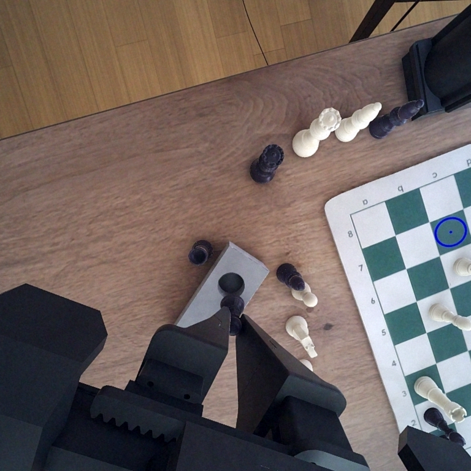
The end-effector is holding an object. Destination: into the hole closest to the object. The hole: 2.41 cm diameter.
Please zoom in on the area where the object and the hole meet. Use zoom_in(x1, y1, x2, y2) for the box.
zoom_in(190, 250, 290, 350)
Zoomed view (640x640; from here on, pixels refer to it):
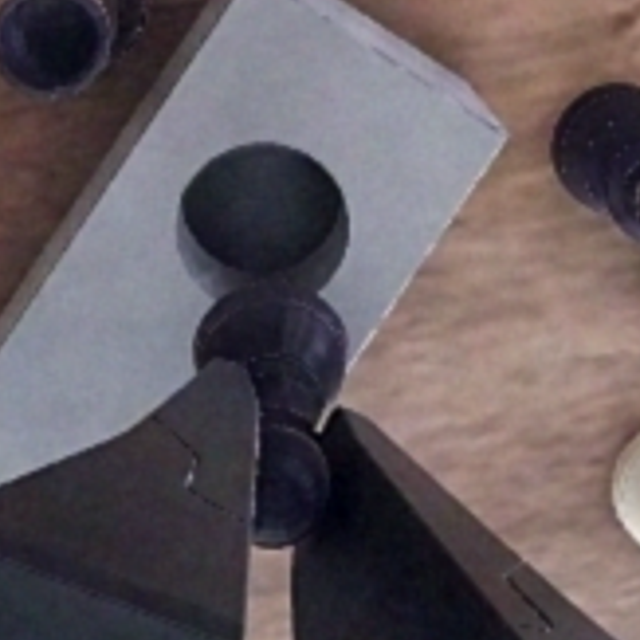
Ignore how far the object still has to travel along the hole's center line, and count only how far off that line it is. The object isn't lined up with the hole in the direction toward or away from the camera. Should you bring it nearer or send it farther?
Nearer
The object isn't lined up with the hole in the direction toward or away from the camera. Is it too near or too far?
Too far
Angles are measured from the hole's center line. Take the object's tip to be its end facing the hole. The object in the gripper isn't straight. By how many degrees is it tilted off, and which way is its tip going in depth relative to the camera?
9°, tip toward the camera
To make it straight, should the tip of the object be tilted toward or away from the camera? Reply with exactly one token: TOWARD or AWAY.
AWAY
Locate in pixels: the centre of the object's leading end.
(270, 351)
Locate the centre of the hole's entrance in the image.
(262, 228)
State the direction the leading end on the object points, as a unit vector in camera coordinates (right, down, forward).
[-0.02, -0.24, 0.97]
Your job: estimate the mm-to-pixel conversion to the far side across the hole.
7.1
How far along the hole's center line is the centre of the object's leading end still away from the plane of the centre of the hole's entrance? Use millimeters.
15 mm
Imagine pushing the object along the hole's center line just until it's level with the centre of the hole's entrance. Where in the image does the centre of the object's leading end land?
(268, 305)
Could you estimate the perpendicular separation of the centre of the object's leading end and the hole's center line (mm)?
11 mm
